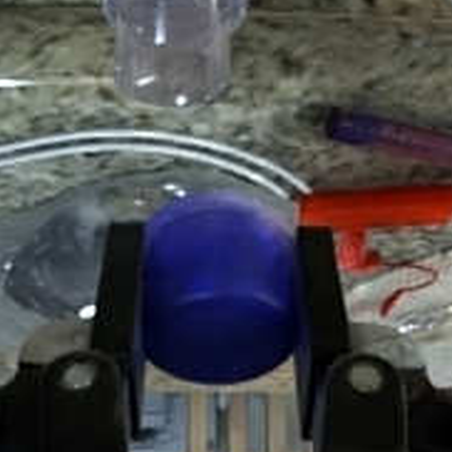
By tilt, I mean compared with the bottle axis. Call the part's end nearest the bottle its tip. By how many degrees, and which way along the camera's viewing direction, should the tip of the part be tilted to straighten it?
21° toward the camera
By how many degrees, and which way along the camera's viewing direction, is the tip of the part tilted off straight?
21° away from the camera
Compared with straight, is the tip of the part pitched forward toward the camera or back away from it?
The tip is pitched back away from the camera.
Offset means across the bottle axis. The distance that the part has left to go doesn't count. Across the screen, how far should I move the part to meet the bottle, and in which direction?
9.8 mm to the left
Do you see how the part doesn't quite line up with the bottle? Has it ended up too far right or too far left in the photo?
It's ended up too far right.
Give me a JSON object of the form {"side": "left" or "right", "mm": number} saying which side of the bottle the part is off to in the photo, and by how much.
{"side": "right", "mm": 9.8}
